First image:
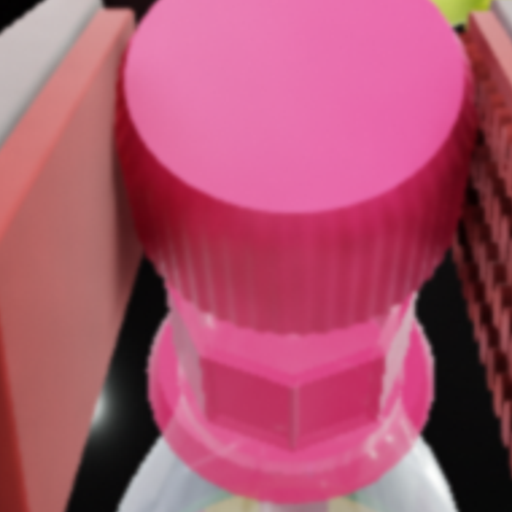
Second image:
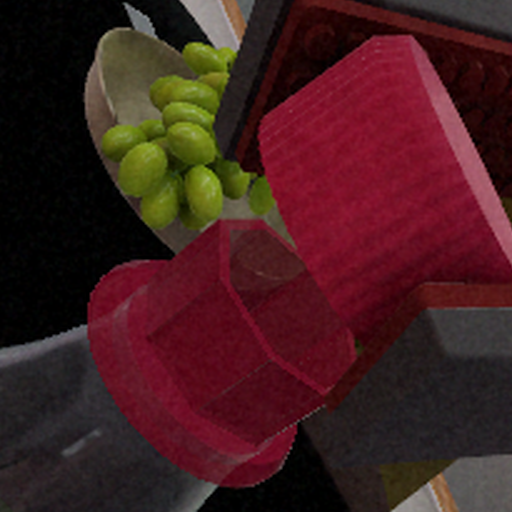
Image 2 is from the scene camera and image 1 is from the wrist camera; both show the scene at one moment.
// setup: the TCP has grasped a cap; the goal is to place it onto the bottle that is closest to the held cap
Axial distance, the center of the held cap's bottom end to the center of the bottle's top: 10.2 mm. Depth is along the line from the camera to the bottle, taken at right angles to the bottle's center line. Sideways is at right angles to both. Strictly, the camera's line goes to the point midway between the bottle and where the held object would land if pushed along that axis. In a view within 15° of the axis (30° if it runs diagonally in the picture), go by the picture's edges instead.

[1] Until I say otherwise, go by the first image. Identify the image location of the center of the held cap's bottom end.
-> (296, 191)
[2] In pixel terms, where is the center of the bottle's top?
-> (292, 281)
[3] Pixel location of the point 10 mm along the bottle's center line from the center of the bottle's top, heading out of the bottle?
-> (293, 213)
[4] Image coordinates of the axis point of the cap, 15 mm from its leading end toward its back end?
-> (294, 80)
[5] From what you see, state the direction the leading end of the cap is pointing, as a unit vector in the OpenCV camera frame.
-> [0.00, 0.41, 0.91]
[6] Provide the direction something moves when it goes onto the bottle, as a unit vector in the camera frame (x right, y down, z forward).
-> [-0.02, 0.51, 0.86]
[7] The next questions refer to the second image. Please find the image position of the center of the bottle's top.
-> (294, 307)
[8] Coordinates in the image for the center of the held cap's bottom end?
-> (347, 250)
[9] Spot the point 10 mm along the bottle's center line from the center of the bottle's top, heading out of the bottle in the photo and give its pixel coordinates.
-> (359, 260)
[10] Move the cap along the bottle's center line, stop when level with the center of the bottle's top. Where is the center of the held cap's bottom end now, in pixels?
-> (281, 300)
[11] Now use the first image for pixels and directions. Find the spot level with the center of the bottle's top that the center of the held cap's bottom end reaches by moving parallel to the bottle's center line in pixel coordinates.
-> (295, 262)
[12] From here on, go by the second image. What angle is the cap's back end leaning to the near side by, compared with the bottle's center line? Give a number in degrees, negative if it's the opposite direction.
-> -5
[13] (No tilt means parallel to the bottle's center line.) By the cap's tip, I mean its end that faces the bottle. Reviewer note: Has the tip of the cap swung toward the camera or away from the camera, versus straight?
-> The tip has swung 5° toward the camera.
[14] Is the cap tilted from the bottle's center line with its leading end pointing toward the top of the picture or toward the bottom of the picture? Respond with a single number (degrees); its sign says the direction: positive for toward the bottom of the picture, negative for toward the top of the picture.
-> -4
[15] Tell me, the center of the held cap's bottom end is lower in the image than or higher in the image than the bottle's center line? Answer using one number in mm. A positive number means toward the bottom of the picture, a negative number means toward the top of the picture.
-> -2
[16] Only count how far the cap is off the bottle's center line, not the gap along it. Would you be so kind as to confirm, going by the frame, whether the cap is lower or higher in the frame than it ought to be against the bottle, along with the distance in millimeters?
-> Higher, 2 mm
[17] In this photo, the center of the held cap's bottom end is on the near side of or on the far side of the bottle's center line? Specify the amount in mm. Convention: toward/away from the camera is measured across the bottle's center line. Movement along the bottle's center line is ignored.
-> Near side, 2 mm
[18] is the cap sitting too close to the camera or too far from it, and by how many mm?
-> too close to the camera, 2 mm
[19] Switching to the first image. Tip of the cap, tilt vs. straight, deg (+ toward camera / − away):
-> -6°
